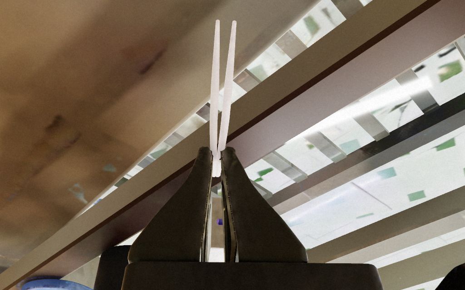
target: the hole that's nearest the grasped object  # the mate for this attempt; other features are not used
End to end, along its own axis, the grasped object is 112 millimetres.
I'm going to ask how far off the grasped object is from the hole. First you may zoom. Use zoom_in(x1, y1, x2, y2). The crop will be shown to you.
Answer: zoom_in(130, 120, 270, 260)
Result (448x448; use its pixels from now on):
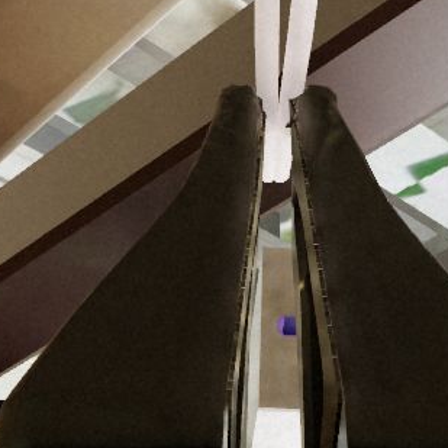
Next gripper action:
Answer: Tilt the grasped object's back end 18 degrees away from the camera, pivoting on its leading end. Shift the grasped object 8.3 mm right and 1.4 mm away from the camera. Then slide it straight in.
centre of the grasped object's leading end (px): (274, 173)
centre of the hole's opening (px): (297, 326)
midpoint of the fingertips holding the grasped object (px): (278, 113)
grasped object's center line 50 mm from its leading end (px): (283, 35)
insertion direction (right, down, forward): [-0.11, 0.67, 0.74]
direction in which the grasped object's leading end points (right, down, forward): [-0.06, 0.41, 0.91]
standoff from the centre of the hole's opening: 47.6 mm
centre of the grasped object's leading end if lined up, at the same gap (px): (325, 175)
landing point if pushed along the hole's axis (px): (253, 325)
